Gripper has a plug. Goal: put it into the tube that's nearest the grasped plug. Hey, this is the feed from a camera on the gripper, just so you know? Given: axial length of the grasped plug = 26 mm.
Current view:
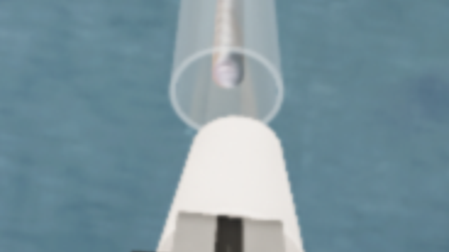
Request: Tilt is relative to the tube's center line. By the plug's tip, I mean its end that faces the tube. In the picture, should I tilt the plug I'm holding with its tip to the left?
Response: Yes
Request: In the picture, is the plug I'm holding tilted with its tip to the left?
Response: No
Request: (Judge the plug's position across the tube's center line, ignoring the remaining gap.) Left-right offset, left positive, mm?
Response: -1.8 mm
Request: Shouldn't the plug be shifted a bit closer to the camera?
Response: Yes
